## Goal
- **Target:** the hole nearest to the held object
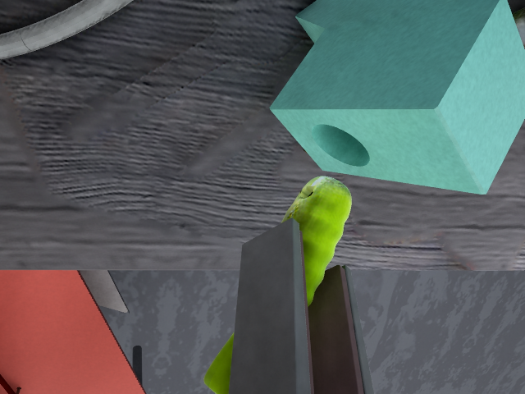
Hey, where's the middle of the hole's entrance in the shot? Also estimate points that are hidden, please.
(339, 146)
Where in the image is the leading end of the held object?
(334, 183)
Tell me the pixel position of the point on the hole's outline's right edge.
(368, 163)
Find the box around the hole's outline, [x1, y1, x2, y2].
[311, 124, 369, 166]
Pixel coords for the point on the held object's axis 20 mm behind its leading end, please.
(309, 233)
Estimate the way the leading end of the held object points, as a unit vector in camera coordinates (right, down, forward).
[0.46, -0.85, 0.25]
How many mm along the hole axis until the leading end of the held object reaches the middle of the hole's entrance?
11.6 mm
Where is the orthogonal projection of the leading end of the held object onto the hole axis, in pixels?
(323, 172)
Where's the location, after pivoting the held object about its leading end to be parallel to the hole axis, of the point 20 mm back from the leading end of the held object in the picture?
(305, 230)
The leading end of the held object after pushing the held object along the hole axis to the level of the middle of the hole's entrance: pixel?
(350, 156)
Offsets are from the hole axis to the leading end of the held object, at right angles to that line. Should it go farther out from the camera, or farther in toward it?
Farther in toward the camera, 2.9 mm.
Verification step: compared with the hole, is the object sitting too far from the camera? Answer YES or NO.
YES
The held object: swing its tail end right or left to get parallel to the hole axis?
left
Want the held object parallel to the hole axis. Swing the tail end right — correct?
no
